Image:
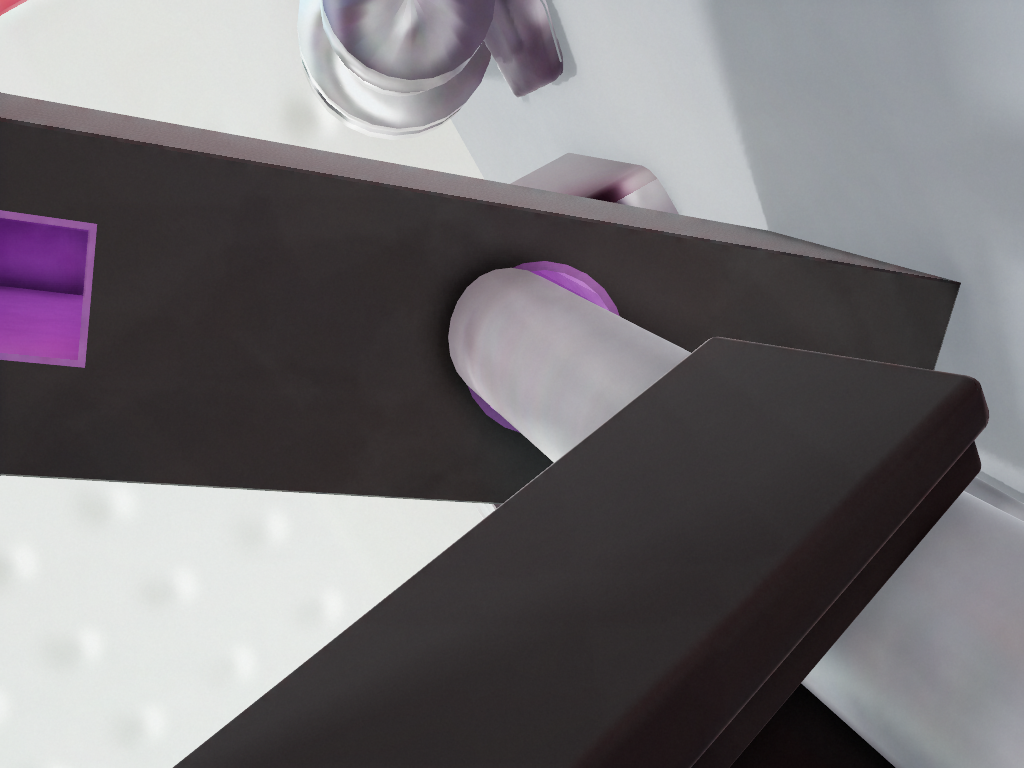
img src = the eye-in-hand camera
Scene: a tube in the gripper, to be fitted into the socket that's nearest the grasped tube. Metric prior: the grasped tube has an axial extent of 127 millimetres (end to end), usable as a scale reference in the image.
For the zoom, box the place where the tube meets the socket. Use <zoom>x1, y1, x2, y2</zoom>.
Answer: <zoom>300, 120, 710, 530</zoom>
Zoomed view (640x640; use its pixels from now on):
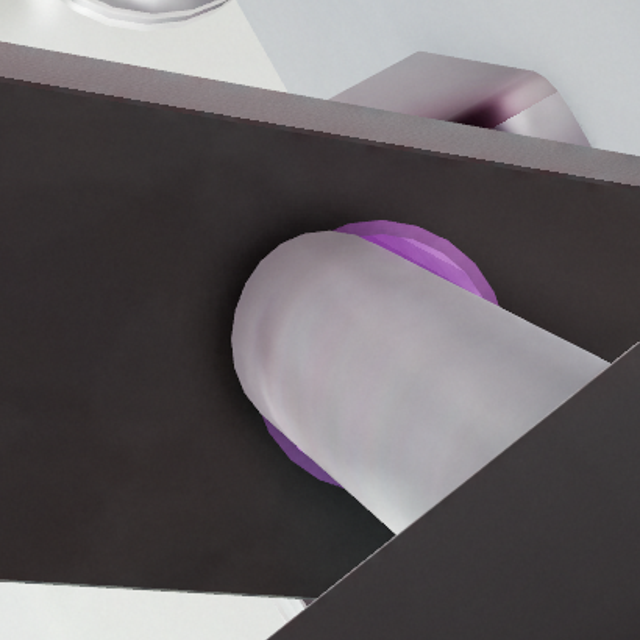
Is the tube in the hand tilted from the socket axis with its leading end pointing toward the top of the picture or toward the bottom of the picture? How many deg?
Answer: Up, 1 deg
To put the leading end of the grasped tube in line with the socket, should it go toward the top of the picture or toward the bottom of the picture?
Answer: Down
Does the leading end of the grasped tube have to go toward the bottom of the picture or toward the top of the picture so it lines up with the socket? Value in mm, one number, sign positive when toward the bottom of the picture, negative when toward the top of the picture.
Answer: +4.1
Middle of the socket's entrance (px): (384, 360)
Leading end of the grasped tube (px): (325, 333)
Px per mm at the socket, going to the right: 9.6
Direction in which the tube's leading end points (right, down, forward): [-0.37, -0.30, 0.88]
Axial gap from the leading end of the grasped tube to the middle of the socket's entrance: 2.9 mm
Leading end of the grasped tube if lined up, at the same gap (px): (394, 368)
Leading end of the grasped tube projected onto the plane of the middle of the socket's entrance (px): (316, 325)
